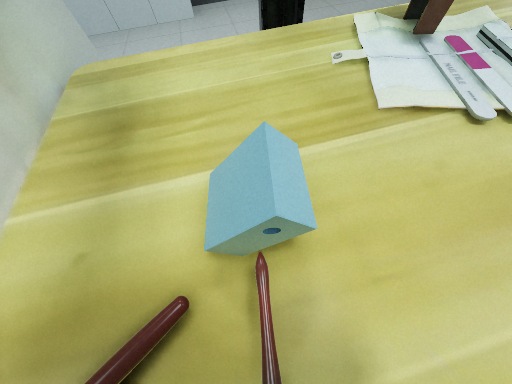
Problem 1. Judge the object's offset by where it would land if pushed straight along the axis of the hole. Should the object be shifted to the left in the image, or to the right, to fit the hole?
It should be shifted to the right.
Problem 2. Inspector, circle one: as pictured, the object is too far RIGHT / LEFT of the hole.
Left
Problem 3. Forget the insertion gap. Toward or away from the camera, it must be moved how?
Away from the camera
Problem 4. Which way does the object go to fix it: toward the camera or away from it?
Away from the camera, 9.6 mm.
